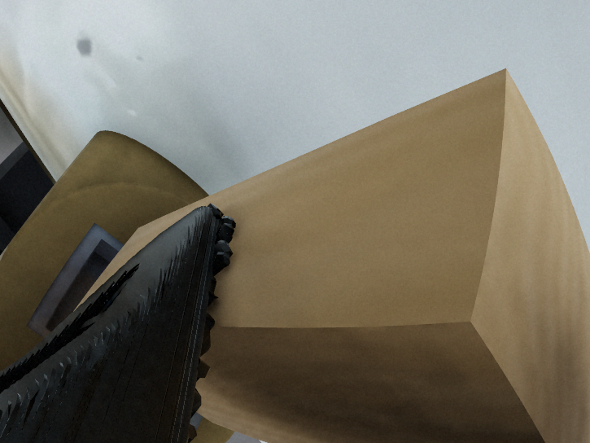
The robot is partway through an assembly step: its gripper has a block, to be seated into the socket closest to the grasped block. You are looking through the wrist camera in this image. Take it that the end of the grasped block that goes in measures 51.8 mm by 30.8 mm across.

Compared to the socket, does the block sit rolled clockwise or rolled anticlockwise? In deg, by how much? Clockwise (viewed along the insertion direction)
clockwise, 4.2 degrees
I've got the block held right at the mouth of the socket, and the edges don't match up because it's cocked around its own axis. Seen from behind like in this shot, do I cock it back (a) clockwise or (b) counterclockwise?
b
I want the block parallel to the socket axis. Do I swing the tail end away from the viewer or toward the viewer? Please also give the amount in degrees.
away, 4.3 degrees
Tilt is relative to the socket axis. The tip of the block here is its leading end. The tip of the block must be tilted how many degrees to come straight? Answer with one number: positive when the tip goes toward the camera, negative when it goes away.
+4.3°
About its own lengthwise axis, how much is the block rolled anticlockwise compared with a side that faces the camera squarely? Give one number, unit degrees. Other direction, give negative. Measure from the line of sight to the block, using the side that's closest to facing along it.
-32.0
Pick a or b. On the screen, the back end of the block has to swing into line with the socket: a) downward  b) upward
b
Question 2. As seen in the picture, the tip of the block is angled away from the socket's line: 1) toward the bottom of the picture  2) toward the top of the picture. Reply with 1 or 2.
2
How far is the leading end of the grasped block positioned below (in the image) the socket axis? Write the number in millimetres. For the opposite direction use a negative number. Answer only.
0.5
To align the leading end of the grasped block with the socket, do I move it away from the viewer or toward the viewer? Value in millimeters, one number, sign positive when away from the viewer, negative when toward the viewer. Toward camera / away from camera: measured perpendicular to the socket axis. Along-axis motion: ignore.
-1.7
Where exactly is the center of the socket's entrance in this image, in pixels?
(145, 332)
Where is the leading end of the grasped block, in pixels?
(175, 330)
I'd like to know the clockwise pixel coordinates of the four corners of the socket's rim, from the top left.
(101, 237), (228, 332), (189, 418), (43, 327)
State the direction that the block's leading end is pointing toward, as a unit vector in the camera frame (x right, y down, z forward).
[-0.50, 0.21, 0.84]
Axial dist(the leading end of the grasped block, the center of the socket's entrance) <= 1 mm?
no
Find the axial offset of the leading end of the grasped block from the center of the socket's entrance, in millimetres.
14.6 mm
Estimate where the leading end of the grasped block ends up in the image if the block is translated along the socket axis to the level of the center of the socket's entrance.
(150, 333)
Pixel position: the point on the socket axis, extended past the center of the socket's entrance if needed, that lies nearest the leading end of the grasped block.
(169, 329)
